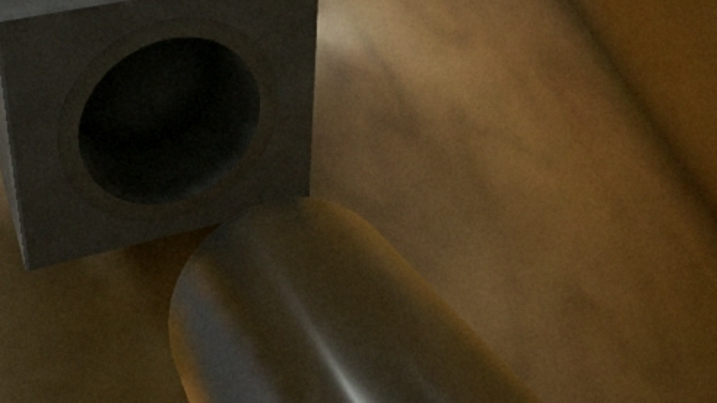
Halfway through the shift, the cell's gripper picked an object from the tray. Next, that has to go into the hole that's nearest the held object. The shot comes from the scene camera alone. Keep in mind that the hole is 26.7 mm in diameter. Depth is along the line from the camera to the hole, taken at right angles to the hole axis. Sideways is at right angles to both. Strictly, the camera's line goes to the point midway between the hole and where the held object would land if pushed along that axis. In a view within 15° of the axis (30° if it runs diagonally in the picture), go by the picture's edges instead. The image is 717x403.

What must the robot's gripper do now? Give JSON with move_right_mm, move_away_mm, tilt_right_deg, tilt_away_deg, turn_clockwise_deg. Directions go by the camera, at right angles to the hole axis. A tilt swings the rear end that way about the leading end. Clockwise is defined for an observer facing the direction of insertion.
{"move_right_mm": 0.2, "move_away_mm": -4.1, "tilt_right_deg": 0, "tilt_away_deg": 12, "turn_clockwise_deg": 0}
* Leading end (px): (280, 301)
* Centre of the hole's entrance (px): (172, 124)
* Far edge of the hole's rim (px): (210, 186)
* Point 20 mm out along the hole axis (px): (226, 211)
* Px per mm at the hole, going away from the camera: 5.8
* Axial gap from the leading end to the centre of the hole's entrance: 31.7 mm
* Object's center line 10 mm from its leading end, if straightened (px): (324, 373)
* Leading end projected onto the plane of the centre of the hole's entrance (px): (182, 144)
